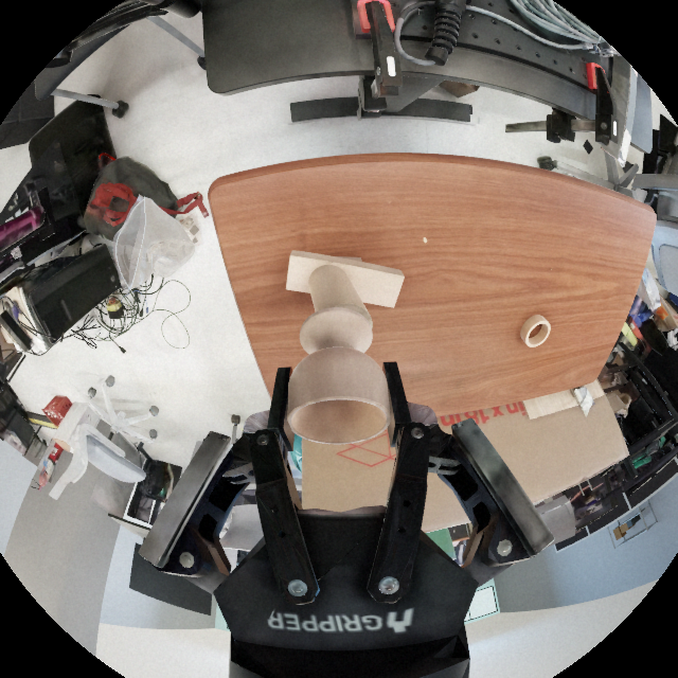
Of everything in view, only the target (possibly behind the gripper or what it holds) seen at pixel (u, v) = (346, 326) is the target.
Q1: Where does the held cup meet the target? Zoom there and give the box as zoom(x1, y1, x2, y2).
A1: zoom(230, 250, 450, 470)
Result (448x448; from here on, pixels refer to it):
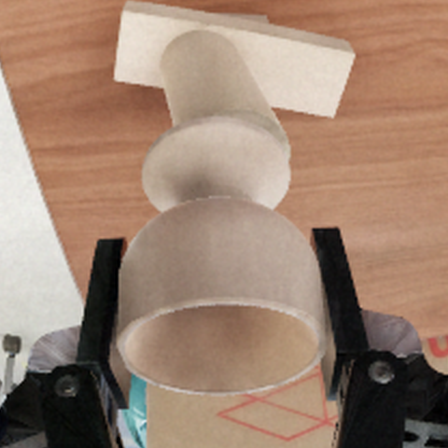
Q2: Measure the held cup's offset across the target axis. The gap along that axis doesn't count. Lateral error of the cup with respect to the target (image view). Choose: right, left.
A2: Left
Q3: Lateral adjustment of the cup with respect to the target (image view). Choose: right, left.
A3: Right
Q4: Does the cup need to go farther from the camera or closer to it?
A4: Closer to the camera, by 1.3 mm.
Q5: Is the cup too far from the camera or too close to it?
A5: Too far from the camera, by 1.3 mm.
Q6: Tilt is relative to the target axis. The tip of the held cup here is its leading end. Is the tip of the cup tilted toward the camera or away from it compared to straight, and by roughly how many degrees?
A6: Toward the camera, 9°
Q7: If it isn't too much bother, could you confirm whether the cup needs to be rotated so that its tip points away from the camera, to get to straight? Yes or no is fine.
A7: Yes
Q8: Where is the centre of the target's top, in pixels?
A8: (236, 155)
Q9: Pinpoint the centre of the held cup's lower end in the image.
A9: (215, 170)
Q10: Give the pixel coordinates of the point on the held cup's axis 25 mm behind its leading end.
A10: (217, 240)
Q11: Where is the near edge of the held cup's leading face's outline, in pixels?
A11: (211, 113)
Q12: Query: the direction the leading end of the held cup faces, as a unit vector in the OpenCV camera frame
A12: [-0.03, -0.71, 0.70]
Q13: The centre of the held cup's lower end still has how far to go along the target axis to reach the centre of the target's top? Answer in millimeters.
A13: 5.1 mm
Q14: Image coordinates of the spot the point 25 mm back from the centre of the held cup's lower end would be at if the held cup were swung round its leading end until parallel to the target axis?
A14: (217, 229)
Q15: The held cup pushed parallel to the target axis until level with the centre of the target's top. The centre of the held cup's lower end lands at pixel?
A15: (215, 160)
